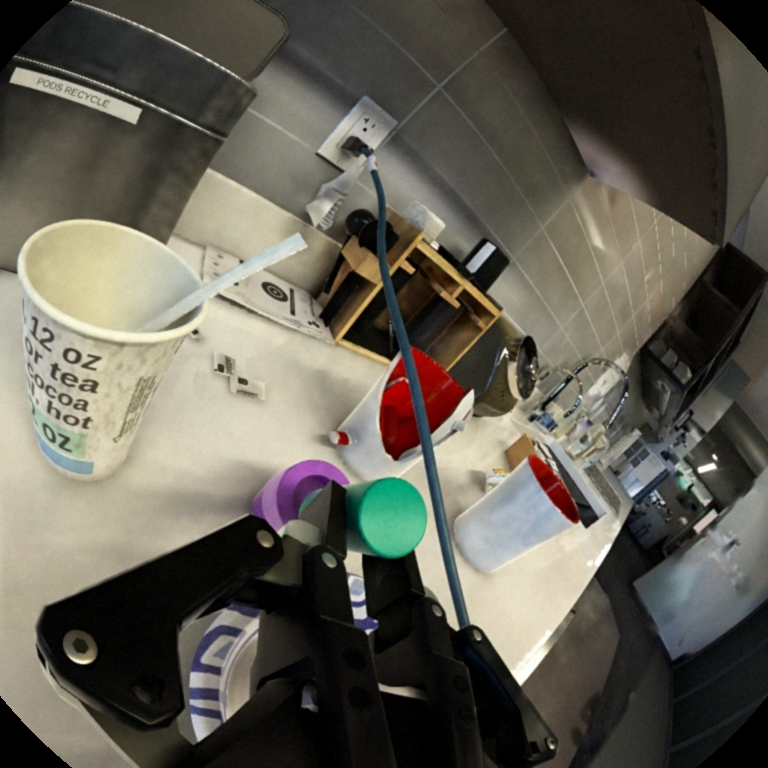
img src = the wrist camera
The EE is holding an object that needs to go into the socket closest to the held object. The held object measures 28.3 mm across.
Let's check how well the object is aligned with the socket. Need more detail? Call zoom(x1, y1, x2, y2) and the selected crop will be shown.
zoom(220, 410, 410, 600)
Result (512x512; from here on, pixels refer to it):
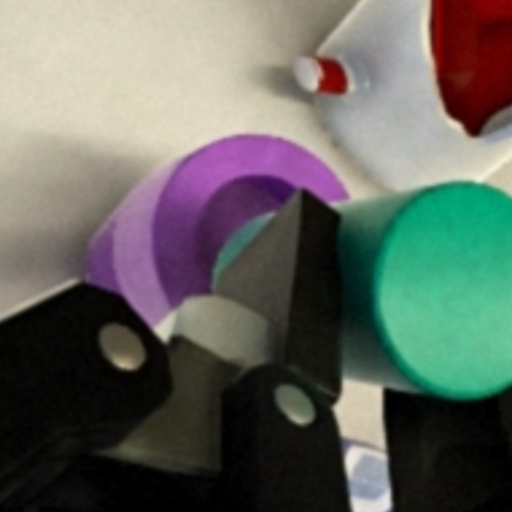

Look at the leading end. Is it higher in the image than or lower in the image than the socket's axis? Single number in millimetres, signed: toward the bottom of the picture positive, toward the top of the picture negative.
9

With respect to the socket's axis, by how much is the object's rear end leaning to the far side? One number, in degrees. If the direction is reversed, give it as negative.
0

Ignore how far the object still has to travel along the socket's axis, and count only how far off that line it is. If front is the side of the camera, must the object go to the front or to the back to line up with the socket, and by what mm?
To the back, 5 mm.

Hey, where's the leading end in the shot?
(284, 288)

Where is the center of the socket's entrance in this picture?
(262, 245)

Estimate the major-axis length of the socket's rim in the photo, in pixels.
143 px

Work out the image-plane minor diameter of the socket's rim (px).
132 px

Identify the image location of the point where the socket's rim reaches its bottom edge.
(270, 315)

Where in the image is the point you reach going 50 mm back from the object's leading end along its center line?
(429, 290)

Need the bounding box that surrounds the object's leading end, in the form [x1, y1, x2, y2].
[210, 212, 354, 364]

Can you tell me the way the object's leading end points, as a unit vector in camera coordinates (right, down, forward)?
[-0.53, 0.33, 0.78]

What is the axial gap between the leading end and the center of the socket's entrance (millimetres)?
21 mm

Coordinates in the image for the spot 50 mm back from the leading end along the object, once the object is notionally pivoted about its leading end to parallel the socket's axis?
(426, 281)

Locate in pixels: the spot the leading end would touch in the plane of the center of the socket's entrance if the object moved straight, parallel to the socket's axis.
(244, 289)
